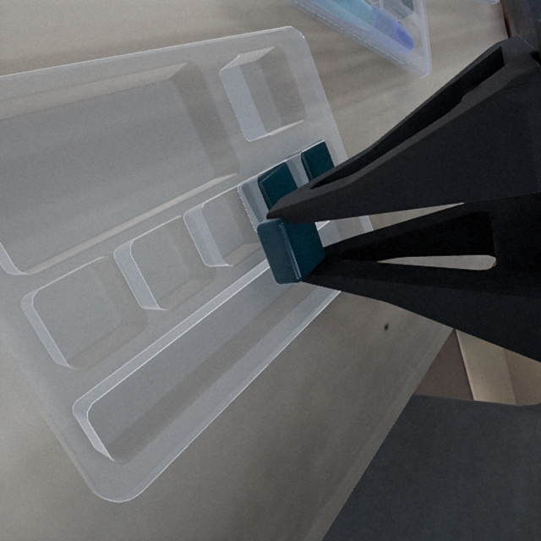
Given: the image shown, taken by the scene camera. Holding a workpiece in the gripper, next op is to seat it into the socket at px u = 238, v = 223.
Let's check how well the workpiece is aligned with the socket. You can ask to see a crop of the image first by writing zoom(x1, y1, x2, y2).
zoom(140, 110, 360, 330)
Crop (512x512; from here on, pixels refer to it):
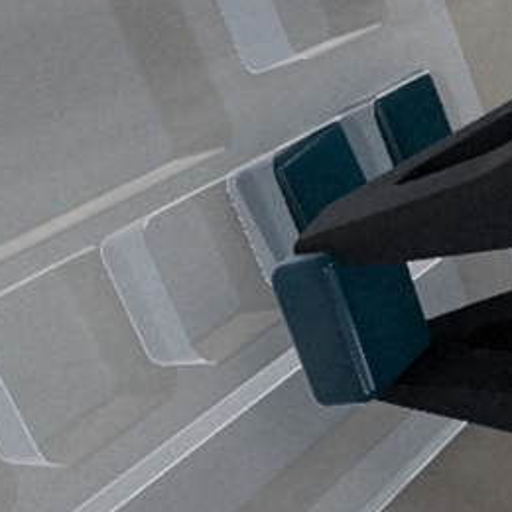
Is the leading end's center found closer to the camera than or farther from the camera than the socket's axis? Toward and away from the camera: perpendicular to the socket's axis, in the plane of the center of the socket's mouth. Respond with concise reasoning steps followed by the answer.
Leading end at [324, 314], socket at [228, 265]
Gap along the axis ≈ 11.3 mm
Pushed straight in, it lands at [267, 325]
Its miss has a component of 26.3 px farther from the camera
Scale that way ≈ 5.07 px/mm
Offset = 26.3 / 5.07 = 5.2 mm
Answer: farther
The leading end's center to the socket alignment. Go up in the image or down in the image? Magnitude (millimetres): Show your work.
Leading end at [324, 314], socket at [228, 265]
Gap along the axis ≈ 11.3 mm
Pushed straight in, it lands at [267, 325]
Its miss has a component of 66.9 px down in the image
Scale that way ≈ 7.01 px/mm
Offset = 66.9 / 7.01 = 9.5 mm
Answer: up, 9.5 mm
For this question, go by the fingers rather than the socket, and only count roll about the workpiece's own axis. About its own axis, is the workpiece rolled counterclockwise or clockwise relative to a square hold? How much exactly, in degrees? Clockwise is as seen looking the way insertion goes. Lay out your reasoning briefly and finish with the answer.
Across its leading end, its midline runs from [299, 246] to [347, 380]
Square in the fingers, that would run from [296, 249] to [350, 377]
So it's rolled about 6° clockwise
Answer: clockwise, 6°
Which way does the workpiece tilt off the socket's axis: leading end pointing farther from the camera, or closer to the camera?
closer
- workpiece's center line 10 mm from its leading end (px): [385, 304]
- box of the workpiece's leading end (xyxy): [260, 222, 379, 413]
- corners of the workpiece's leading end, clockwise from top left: [260, 272], [335, 222], [379, 351], [311, 413]
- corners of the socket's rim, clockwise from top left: [137, 221], [248, 164], [306, 302], [206, 372]
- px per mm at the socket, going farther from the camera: 5.2
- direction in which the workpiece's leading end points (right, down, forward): [-0.80, 0.10, 0.59]
